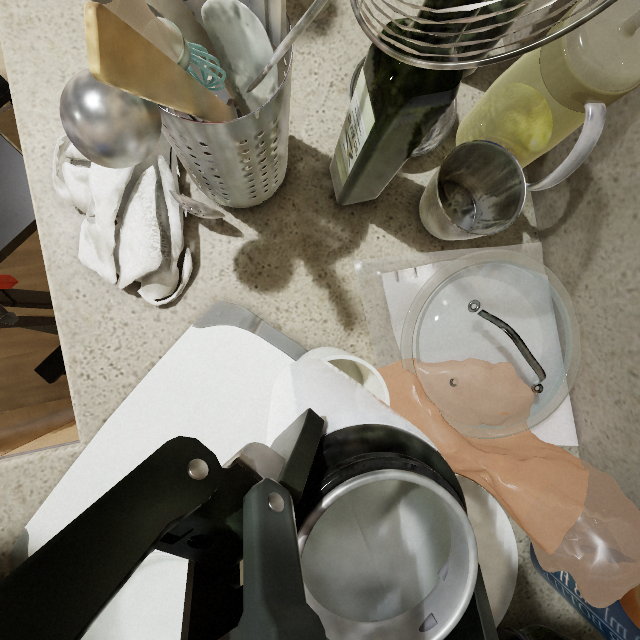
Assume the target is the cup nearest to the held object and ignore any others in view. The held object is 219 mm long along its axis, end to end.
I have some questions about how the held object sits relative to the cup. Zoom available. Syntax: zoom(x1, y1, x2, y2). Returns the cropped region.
zoom(160, 300, 450, 590)
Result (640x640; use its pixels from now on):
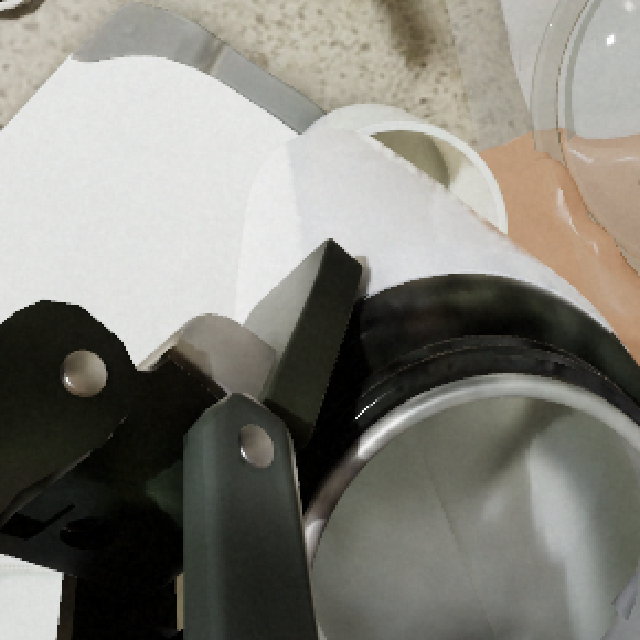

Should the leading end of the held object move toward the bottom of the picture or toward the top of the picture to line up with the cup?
down

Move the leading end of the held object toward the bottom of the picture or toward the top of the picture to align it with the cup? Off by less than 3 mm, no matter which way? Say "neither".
down

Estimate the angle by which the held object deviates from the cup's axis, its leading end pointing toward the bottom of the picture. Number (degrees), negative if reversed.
0

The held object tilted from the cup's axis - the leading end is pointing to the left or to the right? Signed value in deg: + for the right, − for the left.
-1

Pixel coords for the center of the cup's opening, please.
(399, 233)

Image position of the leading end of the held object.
(332, 212)

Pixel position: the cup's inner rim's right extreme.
(499, 230)

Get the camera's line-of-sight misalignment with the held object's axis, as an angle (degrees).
14

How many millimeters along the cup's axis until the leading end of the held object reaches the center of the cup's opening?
Can't tell exactly from this far: about 0 to 29 mm. A closer look would help.

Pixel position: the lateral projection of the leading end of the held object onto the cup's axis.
(401, 235)

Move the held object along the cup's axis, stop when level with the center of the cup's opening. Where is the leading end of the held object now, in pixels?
(331, 211)
